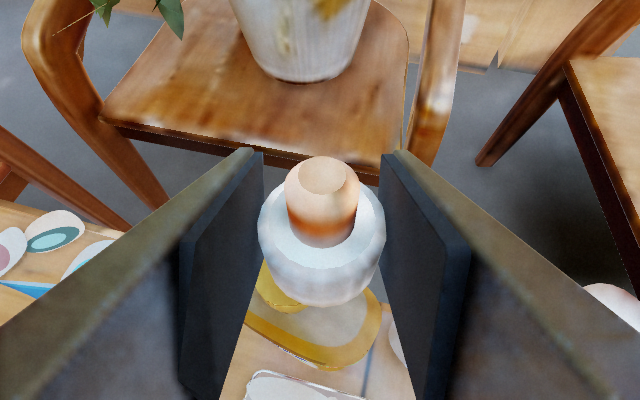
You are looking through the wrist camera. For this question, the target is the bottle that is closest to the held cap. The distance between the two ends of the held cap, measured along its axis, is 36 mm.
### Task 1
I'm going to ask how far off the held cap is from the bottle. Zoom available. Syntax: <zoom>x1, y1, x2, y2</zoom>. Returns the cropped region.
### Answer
<zoom>230, 150, 450, 370</zoom>
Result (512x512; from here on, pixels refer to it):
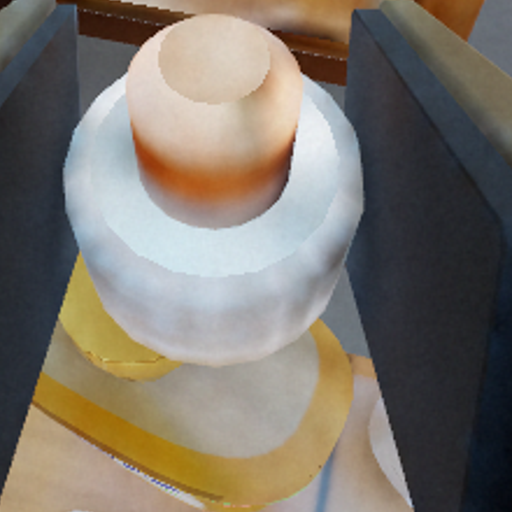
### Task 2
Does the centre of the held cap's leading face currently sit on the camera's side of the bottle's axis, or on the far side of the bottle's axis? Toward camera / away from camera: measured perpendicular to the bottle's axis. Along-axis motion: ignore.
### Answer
camera's side
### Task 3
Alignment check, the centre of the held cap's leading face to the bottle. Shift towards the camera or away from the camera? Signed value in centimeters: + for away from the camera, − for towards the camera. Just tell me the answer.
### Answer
0.61
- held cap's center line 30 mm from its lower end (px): (214, 98)
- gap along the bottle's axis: 3.17 cm
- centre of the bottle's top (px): (132, 281)
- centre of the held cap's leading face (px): (214, 236)
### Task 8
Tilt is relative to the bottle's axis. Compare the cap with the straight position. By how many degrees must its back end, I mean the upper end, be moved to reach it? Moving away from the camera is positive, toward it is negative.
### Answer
-5°
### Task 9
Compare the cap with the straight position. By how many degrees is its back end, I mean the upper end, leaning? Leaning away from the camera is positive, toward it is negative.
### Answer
+5°
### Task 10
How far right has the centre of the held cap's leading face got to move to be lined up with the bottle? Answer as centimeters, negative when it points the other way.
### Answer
-1.22
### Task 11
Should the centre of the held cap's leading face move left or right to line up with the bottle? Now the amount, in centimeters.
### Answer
left, 1.22 cm
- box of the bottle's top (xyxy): [53, 207, 211, 362]
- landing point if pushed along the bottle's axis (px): (216, 302)
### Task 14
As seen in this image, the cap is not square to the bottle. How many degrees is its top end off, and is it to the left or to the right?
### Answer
2 degrees, to the right
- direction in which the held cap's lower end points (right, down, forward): [0.01, 0.54, 0.84]
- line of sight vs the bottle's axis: 17 degrees
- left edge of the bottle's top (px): (53, 298)
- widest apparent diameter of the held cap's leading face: 257 px
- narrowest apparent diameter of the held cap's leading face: 236 px
